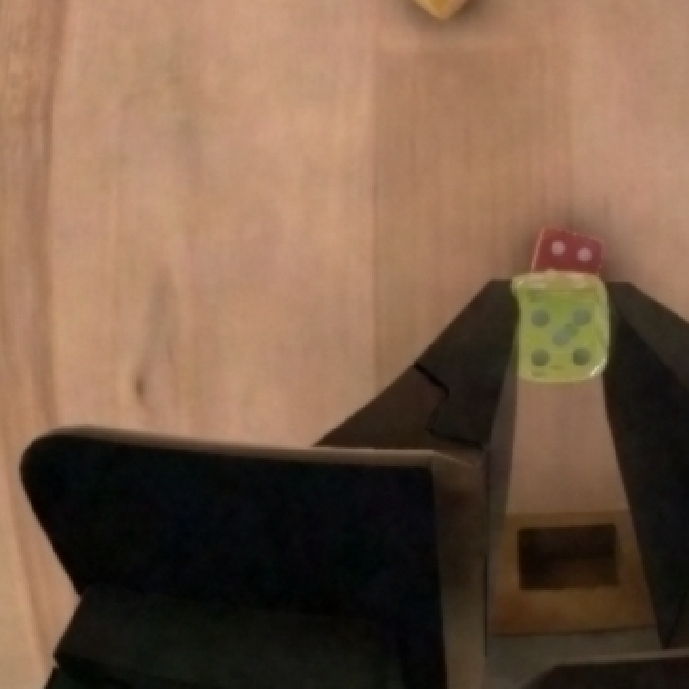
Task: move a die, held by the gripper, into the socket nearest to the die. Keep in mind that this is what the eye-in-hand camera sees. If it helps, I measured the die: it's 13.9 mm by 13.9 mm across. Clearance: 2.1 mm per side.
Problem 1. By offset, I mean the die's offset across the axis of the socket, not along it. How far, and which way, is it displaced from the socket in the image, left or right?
2.3 mm left

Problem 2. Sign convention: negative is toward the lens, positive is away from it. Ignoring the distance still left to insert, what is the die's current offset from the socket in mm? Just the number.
2.5

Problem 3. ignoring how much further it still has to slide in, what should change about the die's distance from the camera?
make it closer

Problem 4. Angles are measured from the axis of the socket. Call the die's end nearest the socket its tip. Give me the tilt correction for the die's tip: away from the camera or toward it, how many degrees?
Away from the camera, 3.4°

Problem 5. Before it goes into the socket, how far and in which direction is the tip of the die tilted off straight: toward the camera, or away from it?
3.4° toward the camera

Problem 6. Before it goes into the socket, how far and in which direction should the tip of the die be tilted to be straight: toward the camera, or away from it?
3.4° away from the camera
